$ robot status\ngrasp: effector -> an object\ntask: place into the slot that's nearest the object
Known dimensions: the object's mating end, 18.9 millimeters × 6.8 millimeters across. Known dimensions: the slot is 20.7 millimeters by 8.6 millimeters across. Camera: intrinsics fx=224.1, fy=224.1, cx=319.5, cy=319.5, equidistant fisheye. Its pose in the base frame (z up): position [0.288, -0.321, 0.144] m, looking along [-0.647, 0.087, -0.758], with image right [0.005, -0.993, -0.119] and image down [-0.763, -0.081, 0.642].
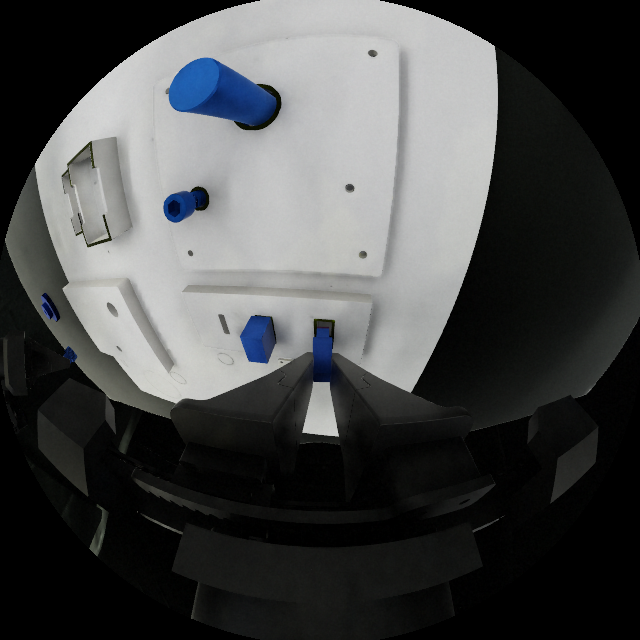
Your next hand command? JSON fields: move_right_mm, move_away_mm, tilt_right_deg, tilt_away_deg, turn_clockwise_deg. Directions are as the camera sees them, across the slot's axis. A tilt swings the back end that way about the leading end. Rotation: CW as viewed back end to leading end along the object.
{"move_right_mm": 0.4, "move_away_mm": 0.1, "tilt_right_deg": -6, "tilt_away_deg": -5, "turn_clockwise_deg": -1}

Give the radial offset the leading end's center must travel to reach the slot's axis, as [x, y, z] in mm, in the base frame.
[-0.2, -0.4, 0.0]

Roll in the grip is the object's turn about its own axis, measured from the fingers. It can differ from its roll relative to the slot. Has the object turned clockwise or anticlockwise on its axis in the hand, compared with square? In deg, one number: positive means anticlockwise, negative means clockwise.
1

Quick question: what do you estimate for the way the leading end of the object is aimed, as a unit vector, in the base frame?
[0.09, 0.09, -0.99]

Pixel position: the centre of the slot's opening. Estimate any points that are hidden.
[323, 335]

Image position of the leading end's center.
[322, 337]

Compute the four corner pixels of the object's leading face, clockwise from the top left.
[317, 326], [329, 326], [328, 347], [317, 347]

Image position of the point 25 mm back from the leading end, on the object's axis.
[321, 375]

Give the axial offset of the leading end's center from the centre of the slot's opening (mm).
2 mm

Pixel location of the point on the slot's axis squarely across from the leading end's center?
[323, 337]

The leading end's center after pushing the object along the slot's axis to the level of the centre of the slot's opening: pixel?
[323, 334]

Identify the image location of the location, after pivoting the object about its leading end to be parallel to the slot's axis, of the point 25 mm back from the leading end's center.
[317, 372]
